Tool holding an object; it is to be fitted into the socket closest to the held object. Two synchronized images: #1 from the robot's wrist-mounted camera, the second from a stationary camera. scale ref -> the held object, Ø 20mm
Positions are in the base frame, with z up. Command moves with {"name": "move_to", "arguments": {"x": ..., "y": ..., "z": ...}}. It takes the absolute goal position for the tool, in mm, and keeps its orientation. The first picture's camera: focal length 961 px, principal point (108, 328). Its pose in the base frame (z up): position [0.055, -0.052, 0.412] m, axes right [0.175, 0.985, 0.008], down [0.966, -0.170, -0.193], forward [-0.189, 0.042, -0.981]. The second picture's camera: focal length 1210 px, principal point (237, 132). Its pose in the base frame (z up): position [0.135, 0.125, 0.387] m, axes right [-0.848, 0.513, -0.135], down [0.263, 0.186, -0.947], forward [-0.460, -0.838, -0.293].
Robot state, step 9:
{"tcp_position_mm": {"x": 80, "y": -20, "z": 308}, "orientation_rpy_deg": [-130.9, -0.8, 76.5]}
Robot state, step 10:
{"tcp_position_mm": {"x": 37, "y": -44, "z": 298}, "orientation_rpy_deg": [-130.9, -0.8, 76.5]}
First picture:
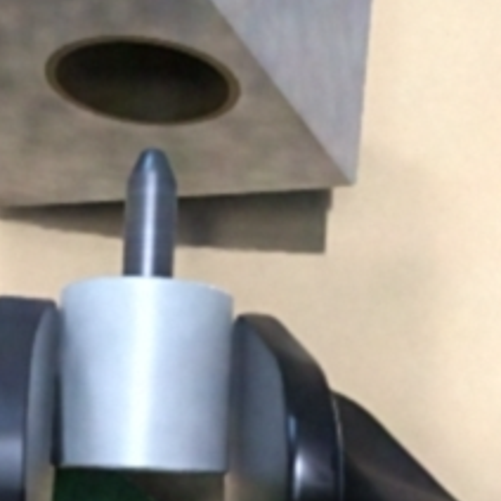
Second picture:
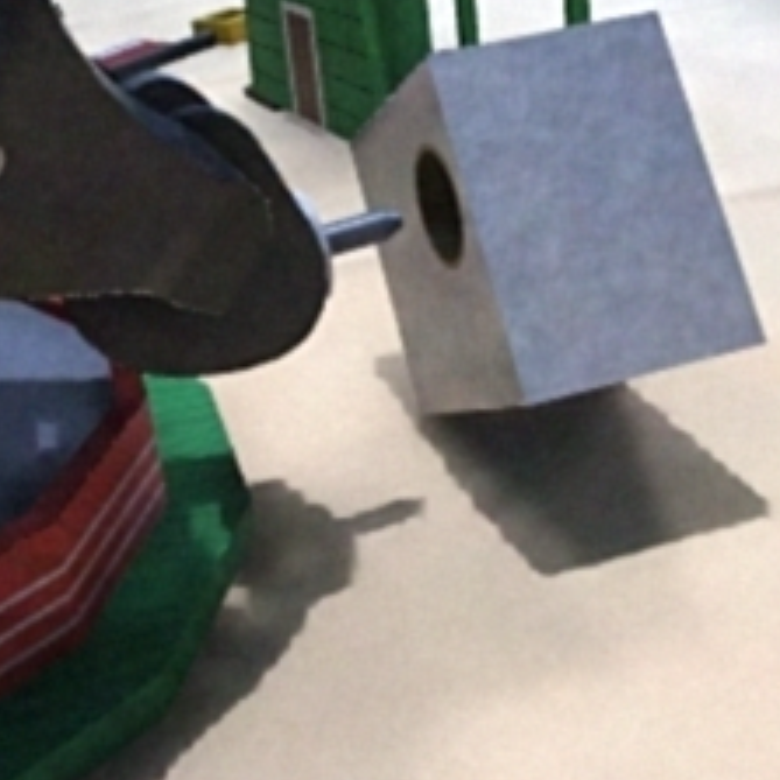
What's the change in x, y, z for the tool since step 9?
{"x": -43, "y": -24, "z": -10}
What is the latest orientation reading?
[-130.9, -0.8, 76.5]
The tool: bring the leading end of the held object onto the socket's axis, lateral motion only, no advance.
{"name": "move_to", "arguments": {"x": 36, "y": -46, "z": 298}}
